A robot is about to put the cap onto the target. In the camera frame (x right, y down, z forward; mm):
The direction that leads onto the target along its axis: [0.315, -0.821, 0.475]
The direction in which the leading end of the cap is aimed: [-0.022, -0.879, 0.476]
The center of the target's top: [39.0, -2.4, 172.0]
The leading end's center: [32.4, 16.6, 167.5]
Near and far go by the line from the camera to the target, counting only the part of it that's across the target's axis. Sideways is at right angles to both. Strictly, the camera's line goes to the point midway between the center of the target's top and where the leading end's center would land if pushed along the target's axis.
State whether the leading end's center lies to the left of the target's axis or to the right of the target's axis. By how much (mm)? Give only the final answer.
0.8 mm left
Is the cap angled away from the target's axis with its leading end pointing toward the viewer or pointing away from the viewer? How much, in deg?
3° toward
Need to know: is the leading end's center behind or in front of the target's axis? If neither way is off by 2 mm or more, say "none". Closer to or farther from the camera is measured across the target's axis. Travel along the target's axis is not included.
behind
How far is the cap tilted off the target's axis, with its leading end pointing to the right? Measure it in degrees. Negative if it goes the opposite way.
-20
